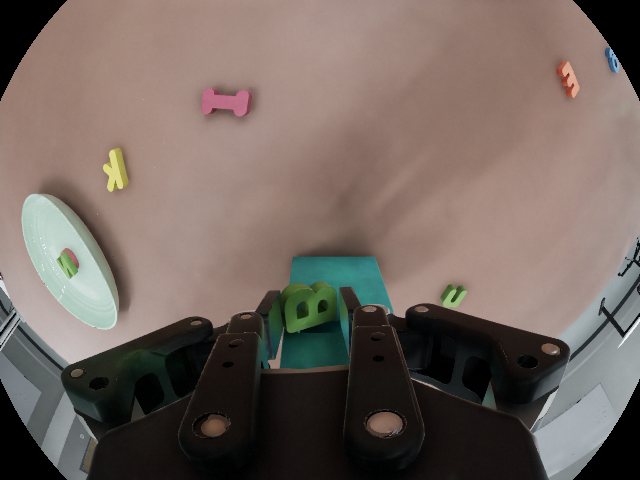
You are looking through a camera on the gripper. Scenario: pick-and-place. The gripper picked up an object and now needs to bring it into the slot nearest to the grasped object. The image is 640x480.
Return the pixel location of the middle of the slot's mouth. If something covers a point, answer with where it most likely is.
(326, 326)

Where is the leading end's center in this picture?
(310, 322)

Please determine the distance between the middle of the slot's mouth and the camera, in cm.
14.0 cm

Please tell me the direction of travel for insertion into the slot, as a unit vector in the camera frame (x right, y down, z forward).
[-0.01, 0.86, 0.51]

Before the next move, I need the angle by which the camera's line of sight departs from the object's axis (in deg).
55°

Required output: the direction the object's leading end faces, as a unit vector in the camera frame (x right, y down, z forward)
[0.01, 0.96, 0.27]

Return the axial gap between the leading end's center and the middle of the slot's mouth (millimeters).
3.7 mm

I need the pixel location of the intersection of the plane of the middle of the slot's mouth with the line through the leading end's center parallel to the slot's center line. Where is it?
(310, 326)

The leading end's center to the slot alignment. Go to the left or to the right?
right

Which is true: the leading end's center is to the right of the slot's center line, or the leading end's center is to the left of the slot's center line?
left

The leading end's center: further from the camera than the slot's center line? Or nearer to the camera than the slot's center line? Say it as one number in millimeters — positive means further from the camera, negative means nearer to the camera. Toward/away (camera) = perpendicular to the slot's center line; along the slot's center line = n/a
-0.4

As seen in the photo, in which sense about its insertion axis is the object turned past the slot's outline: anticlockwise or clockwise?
anticlockwise

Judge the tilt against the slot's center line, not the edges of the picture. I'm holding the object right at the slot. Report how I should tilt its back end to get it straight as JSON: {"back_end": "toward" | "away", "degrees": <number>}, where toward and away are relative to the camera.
{"back_end": "toward", "degrees": 15}

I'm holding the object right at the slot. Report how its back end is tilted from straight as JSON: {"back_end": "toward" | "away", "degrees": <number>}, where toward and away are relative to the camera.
{"back_end": "away", "degrees": 15}

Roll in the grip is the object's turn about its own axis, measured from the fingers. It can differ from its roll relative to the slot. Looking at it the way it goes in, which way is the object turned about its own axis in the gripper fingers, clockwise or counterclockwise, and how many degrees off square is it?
27° counterclockwise

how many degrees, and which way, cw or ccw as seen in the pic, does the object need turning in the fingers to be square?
27° cw
